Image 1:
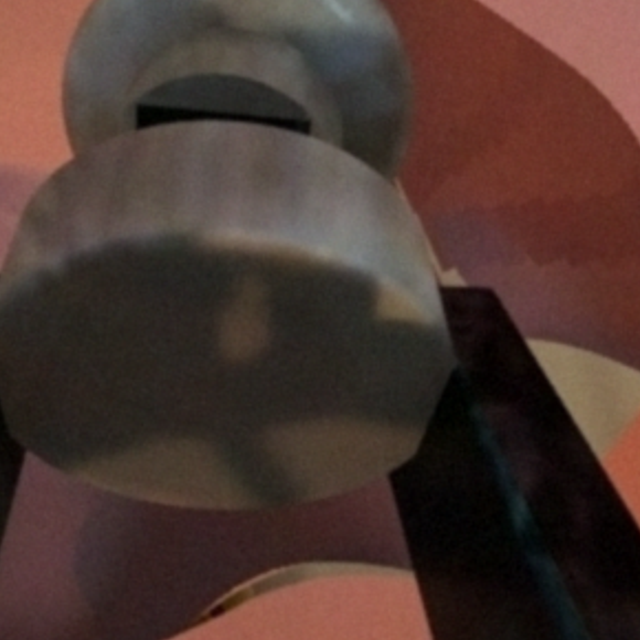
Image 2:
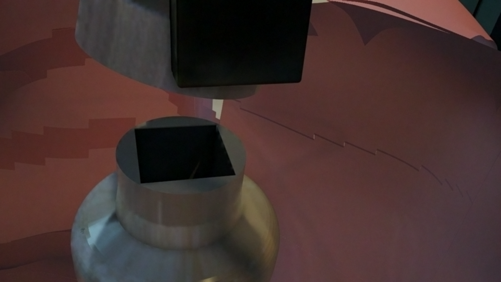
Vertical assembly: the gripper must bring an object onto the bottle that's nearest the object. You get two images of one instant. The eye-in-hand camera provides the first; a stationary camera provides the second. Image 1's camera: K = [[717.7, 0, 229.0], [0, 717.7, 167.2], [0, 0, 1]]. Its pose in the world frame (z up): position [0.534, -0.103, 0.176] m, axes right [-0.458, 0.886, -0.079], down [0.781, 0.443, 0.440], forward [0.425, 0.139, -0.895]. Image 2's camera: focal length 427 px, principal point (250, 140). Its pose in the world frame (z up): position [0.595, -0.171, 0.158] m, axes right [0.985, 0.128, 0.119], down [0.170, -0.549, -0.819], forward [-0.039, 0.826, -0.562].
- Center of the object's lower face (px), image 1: (220, 286)
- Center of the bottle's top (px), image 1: (218, 190)
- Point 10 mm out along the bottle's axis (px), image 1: (209, 232)
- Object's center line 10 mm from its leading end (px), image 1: (215, 377)
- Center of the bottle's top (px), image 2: (182, 149)
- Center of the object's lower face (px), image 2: (173, 55)
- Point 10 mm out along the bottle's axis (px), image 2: (183, 114)
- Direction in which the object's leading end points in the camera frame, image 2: [-0.32, 0.84, 0.43]
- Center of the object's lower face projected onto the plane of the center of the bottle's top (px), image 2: (172, 145)
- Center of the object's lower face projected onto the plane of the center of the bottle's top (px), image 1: (237, 176)
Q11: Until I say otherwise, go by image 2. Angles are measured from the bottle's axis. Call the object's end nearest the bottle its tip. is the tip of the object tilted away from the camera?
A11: no
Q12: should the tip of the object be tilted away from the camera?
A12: yes
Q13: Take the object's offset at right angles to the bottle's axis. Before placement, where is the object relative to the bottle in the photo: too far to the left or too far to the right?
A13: It's too far to the left.
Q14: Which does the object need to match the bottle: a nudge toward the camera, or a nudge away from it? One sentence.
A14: It needs a nudge toward the camera.
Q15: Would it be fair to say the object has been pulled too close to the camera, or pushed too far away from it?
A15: pushed
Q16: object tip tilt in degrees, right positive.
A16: -13
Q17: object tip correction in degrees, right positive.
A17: 13
